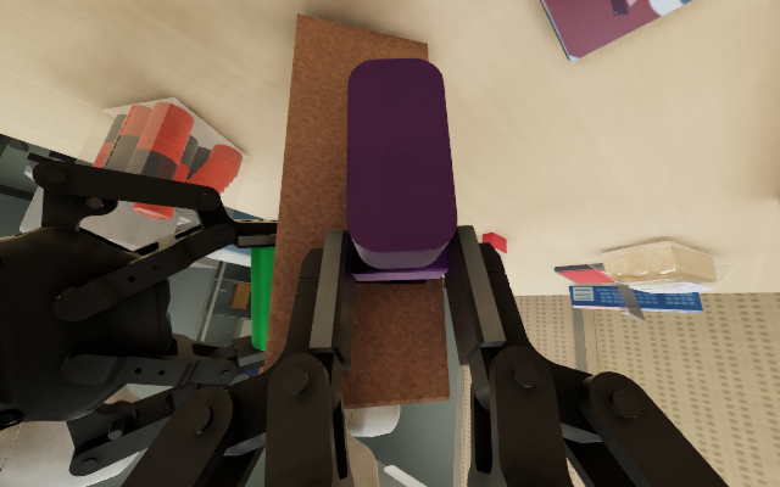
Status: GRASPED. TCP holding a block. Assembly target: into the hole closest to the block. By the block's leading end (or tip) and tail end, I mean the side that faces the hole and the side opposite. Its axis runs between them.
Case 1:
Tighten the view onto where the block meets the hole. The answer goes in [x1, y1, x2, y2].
[230, 90, 530, 390]
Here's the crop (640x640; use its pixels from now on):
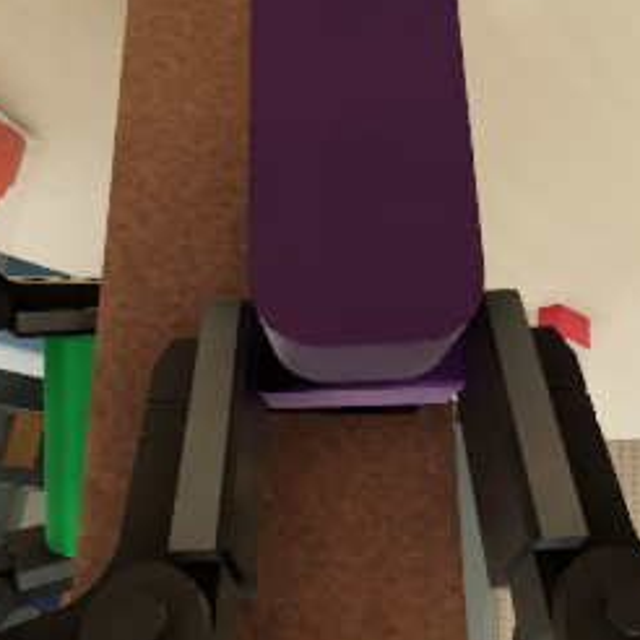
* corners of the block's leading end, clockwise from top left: (269, 105), (425, 101), (449, 403), (269, 408)
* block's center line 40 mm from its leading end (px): (359, 119)
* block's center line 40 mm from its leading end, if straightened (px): (433, 124)
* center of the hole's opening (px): (333, 255)
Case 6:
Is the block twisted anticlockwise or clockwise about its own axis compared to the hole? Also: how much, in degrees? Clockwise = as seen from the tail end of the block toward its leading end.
anticlockwise, 1 deg
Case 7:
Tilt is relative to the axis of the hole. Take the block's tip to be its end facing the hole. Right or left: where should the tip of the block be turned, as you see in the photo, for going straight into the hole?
left
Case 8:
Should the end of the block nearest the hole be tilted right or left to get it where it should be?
left
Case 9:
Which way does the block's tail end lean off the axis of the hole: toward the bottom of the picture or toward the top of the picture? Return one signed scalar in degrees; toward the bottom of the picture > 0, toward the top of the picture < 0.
0
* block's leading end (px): (352, 244)
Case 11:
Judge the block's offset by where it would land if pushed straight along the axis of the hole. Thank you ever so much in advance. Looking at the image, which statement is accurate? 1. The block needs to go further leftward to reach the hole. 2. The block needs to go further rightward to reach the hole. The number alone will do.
1
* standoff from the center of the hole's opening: 6 mm
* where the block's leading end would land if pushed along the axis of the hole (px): (344, 256)
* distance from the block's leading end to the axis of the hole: 2 mm
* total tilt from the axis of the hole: 14 deg
